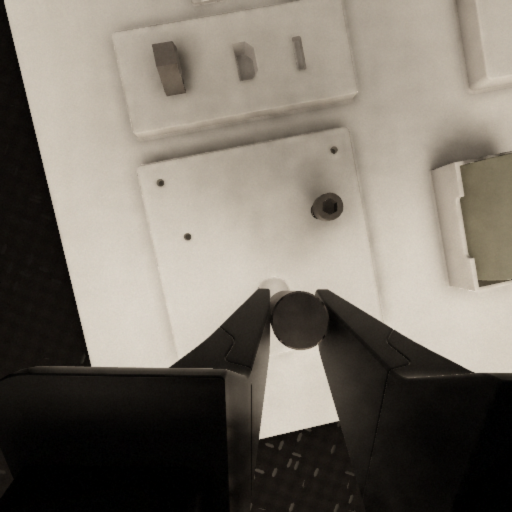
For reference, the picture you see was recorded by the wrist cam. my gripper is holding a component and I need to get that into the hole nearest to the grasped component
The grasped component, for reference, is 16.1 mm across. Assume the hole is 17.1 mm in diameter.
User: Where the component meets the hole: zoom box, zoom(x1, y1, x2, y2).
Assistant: zoom(200, 210, 370, 380)
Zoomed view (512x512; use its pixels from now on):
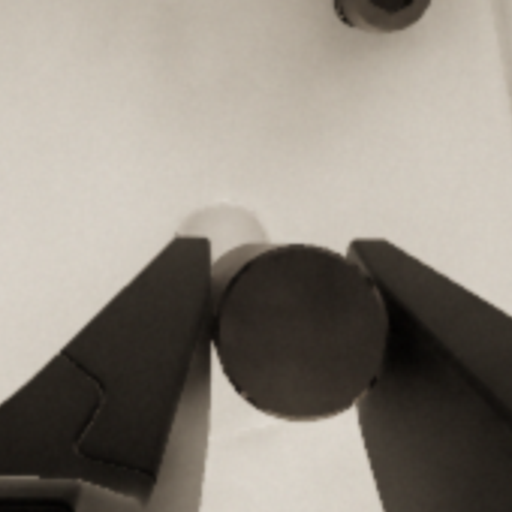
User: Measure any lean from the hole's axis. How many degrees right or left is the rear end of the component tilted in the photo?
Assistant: 4° left.
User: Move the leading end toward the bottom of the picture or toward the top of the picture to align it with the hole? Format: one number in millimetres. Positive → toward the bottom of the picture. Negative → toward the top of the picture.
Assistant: -2.0
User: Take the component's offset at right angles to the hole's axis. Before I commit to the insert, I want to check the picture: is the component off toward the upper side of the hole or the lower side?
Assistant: It's off toward the lower side in the picture.
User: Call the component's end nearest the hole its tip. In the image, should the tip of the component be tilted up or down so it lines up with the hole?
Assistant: up
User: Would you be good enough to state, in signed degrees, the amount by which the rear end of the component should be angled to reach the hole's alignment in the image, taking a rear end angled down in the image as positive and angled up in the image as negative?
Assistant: +9°
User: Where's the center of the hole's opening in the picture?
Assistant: (222, 250)
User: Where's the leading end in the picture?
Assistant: (257, 299)
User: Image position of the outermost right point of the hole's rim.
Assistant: (271, 249)
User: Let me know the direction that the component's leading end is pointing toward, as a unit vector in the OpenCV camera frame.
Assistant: [0.01, 0.10, 0.99]
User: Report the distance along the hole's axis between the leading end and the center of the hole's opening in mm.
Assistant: Hard to tell from nearly end-on: probably 24 to 42 mm. A side view would settle it.
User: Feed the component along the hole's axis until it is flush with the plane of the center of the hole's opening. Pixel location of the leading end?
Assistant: (231, 261)
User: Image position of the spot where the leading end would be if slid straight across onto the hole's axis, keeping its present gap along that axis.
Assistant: (245, 285)
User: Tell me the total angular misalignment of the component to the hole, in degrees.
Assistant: 10°
